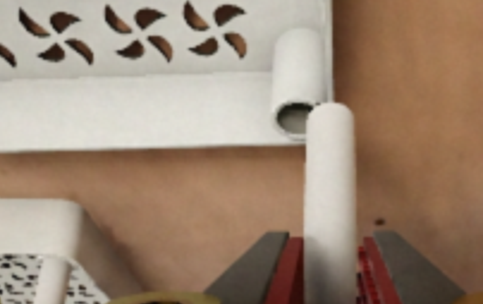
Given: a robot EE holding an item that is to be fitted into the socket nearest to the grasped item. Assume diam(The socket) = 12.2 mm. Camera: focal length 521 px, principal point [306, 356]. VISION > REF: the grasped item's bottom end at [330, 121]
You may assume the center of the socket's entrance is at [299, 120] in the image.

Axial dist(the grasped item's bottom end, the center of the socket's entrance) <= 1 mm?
No
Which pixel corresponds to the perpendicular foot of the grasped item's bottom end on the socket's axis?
[298, 145]
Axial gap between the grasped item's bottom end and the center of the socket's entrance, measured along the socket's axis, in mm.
8.5 mm
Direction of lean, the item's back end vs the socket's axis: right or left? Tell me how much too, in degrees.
Right, 0.2°
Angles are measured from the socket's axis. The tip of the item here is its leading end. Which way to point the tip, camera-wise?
Toward the camera.
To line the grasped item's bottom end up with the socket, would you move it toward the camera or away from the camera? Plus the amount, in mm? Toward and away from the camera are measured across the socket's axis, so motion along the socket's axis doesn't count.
Away, 9.4 mm
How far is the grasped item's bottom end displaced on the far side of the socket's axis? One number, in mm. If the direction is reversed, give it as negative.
-9.4
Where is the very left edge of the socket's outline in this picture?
[277, 120]
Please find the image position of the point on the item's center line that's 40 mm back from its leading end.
[330, 252]
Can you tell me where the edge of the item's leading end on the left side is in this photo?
[306, 121]
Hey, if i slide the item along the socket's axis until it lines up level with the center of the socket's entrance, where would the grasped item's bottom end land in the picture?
[330, 95]
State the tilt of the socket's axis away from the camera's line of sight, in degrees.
48.1°
